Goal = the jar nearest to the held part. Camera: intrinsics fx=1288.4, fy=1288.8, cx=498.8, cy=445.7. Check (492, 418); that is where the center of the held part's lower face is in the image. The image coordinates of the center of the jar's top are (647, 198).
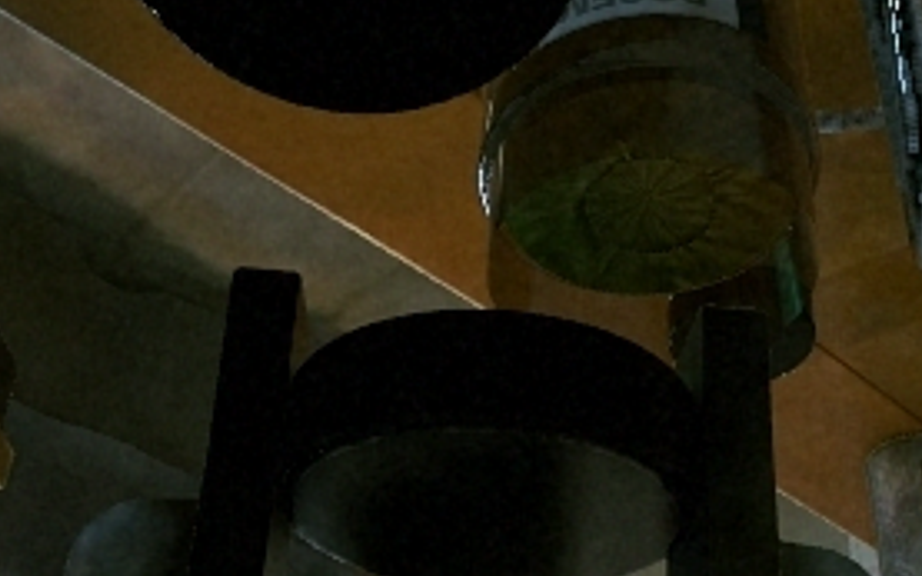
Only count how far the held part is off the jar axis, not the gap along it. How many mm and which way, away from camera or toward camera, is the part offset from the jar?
1.2 mm toward the camera.
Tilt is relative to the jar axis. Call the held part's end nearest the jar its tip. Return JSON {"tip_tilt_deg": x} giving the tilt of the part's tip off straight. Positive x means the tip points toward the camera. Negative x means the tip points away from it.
{"tip_tilt_deg": 6}
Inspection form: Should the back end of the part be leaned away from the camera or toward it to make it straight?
The back end should be leaned 6° toward the camera.
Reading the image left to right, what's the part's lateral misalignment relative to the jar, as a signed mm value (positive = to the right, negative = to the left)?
-18.2 mm
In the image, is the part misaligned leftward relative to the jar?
Yes
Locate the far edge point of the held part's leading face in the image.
(502, 502)
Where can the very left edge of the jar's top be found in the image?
(498, 199)
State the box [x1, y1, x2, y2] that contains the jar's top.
[499, 81, 799, 295]
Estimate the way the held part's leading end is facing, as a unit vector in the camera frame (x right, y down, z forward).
[0.04, -0.89, 0.46]
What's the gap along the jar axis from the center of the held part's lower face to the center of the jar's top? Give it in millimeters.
34.6 mm
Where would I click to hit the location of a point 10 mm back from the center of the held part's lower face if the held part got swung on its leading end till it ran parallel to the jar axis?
(488, 495)
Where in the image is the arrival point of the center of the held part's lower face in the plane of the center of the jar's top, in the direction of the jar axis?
(503, 192)
